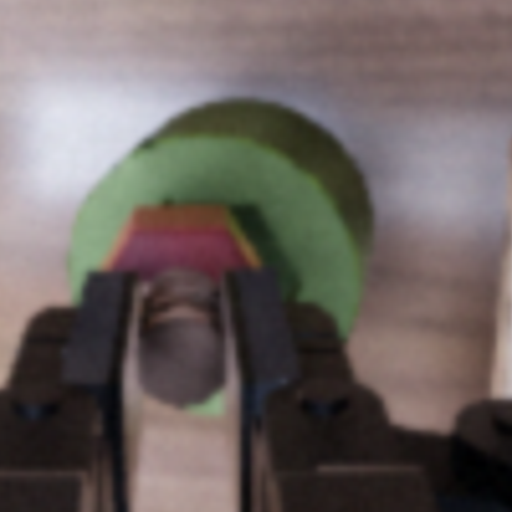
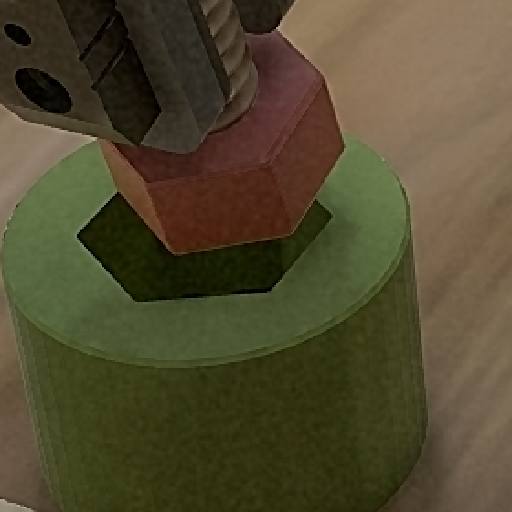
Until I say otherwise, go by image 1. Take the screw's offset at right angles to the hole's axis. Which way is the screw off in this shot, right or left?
It's off to the left.
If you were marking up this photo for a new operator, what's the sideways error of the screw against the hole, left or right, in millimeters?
Left, 3.1 mm
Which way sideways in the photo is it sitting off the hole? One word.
left
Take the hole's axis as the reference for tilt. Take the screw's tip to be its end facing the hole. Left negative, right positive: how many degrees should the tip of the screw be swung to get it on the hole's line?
13°
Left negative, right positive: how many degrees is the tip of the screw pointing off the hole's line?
-13°
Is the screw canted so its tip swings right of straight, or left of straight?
Left
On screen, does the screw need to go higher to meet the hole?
No
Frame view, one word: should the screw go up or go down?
down
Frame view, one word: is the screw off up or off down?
up
